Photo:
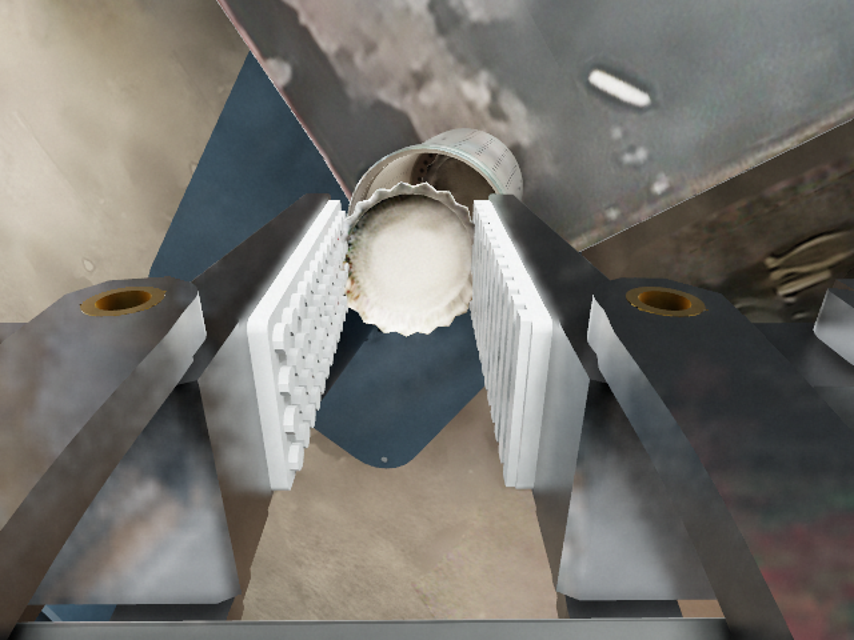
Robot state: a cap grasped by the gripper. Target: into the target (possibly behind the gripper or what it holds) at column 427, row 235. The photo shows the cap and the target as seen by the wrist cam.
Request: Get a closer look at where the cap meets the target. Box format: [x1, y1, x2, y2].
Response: [300, 90, 620, 410]
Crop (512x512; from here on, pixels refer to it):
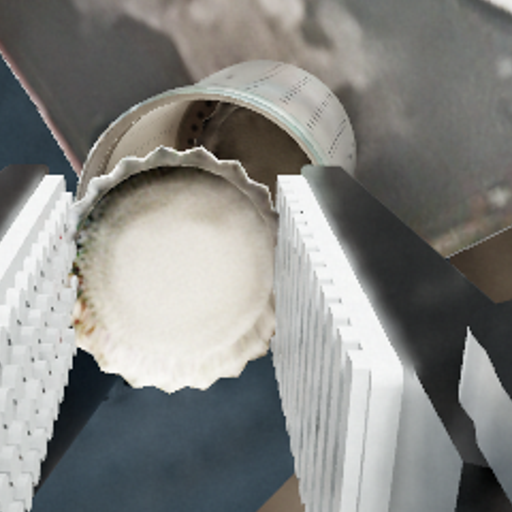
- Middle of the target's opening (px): (203, 231)
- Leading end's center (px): (175, 264)
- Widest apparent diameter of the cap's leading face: 206 px
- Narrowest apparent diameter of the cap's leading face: 201 px
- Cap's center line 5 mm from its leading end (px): (174, 274)
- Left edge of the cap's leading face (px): (71, 263)
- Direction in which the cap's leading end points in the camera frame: [-0.01, -0.35, 0.94]
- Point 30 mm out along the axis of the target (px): (142, 306)
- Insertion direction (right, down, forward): [0.22, -0.41, 0.88]

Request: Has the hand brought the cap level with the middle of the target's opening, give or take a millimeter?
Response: No
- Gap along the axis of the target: 15.4 mm
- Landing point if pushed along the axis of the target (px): (202, 230)

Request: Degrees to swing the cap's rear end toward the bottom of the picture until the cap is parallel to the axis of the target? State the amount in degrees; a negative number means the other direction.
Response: 4

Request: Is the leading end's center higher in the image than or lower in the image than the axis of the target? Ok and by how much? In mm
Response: 0.1 mm higher

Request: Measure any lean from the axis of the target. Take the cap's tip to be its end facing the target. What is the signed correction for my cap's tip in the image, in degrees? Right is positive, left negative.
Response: 14°

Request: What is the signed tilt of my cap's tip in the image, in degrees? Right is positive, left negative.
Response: -14°
